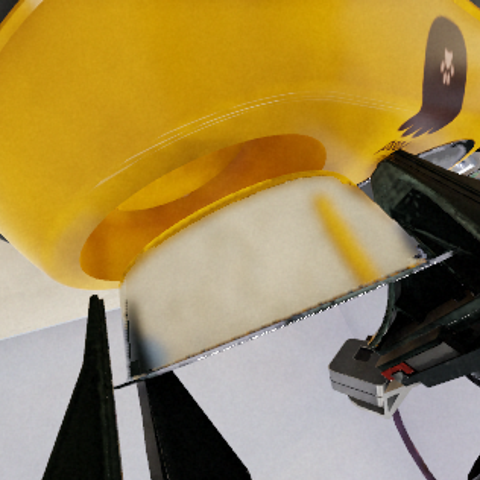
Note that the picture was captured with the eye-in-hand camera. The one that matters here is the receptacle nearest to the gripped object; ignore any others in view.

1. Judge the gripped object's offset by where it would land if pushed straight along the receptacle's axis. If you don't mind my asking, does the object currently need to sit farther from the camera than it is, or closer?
farther

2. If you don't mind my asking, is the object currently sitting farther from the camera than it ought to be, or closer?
closer

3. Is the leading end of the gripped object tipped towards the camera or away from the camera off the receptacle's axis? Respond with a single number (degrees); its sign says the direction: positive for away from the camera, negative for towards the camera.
0

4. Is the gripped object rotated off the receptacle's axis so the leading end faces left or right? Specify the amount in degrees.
0°
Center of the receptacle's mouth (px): (200, 227)
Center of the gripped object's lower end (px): (222, 239)
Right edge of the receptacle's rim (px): (323, 167)
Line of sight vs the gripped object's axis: 75°
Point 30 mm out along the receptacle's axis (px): (223, 280)
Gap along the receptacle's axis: 15.7 mm
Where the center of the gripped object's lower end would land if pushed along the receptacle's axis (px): (209, 209)
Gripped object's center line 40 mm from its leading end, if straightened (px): (259, 321)
